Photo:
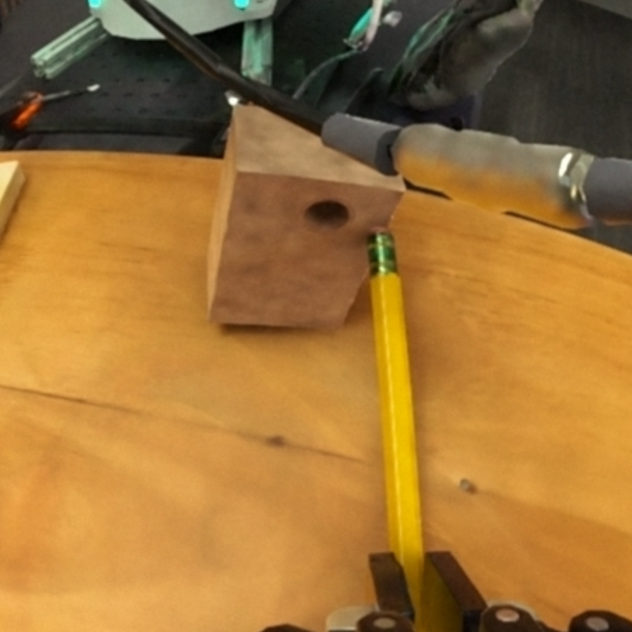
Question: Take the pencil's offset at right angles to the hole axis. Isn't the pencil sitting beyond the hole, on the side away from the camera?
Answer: Yes
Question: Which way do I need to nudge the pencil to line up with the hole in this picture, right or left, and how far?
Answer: Left, 14.9 mm
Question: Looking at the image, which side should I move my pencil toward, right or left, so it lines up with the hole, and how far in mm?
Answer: Left, 14.9 mm
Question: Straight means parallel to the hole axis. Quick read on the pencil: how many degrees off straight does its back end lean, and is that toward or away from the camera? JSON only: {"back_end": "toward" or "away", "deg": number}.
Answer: {"back_end": "away", "deg": 12.4}
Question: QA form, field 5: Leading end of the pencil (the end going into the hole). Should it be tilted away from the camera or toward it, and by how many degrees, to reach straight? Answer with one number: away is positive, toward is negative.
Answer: 12.4°
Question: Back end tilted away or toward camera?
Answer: away
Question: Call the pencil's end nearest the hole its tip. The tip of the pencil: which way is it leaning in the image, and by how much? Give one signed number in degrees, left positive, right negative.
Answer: -4.8°
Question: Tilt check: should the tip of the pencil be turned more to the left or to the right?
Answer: left
